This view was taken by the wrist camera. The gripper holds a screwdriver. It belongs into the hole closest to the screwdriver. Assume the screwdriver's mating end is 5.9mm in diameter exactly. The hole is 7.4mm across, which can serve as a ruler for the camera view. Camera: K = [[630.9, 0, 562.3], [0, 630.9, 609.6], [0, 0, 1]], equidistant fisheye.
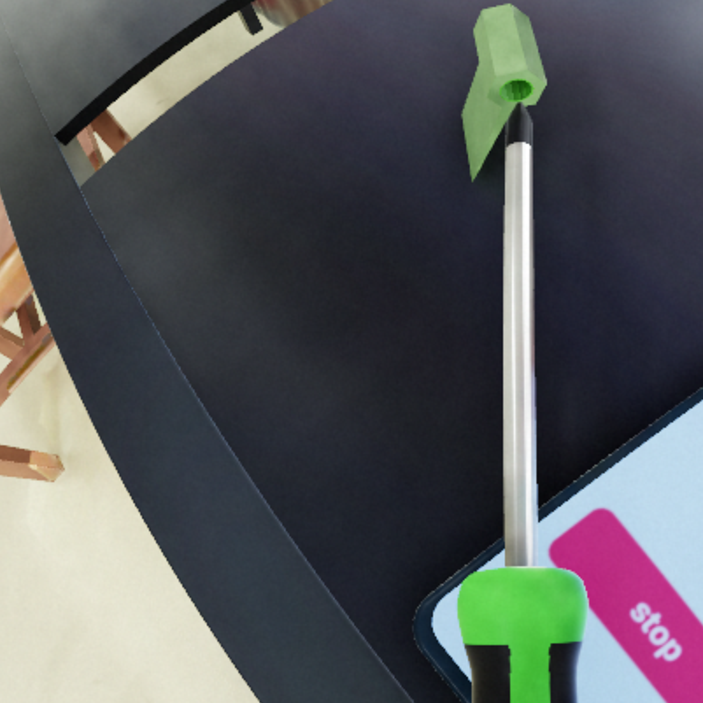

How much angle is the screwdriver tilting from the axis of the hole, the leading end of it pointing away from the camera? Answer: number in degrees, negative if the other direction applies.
1

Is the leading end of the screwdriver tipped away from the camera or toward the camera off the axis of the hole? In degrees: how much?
Away, 1°
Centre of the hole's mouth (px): (516, 90)
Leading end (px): (519, 103)
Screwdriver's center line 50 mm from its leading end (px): (518, 276)
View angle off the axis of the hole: 43°
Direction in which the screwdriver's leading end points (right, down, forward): [-0.02, -1.00, 0.01]
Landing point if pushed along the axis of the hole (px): (515, 84)
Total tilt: 8°
